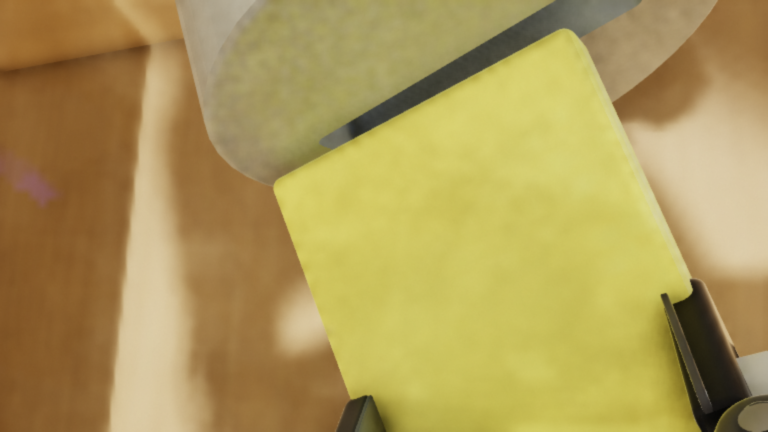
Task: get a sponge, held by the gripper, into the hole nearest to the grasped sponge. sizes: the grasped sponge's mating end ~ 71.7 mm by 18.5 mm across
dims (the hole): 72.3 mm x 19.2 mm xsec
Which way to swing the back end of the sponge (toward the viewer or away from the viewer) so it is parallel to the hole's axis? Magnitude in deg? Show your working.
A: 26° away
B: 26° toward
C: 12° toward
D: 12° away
If it were straight, the sponge would be seen about 64° from end-on
It's seen about 76° from end-on
Its back end leans 76 - 64 = 12° away from the viewer, so its leading end points toward the viewer
Answer: C

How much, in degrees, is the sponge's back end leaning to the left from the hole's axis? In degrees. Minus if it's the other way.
-2

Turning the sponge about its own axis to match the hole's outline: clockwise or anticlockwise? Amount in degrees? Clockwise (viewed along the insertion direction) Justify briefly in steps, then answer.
Across its leading end, its midline runs from (289, 182) to (575, 31)
Matched to the hole, that would run from (291, 182) to (574, 30)
So it's rolled about 2° clockwise
Answer: Anticlockwise, 2°
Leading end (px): (418, 113)
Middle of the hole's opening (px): (472, 75)
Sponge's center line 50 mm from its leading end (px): (511, 335)
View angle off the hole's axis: 63°
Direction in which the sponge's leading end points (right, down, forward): [-0.37, -0.92, 0.13]
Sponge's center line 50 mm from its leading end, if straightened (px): (499, 338)
